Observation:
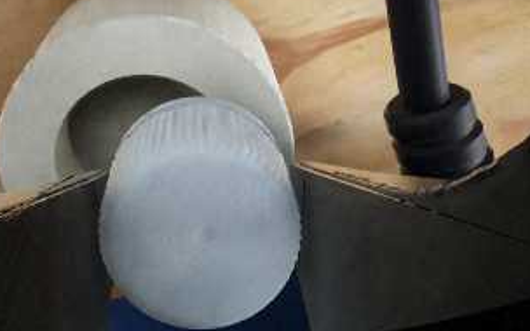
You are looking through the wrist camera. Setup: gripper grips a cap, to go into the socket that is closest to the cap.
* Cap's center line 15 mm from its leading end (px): x=199, y=216
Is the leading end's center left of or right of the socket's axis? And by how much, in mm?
10 mm right
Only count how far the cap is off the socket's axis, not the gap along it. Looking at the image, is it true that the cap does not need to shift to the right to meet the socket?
Yes
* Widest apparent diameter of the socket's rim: 181 px
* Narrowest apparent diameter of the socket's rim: 164 px
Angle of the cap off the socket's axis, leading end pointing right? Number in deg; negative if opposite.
1
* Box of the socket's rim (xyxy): [54, 74, 235, 239]
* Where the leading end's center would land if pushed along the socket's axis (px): x=198, y=173
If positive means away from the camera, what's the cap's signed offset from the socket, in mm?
+2 mm
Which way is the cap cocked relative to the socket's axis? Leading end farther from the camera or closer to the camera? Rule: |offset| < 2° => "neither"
Farther
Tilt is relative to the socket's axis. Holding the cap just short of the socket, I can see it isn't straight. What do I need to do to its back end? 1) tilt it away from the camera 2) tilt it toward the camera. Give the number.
1
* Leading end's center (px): x=198, y=179
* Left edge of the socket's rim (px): x=54, y=155
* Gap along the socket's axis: 2 mm
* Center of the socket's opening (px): x=144, y=160
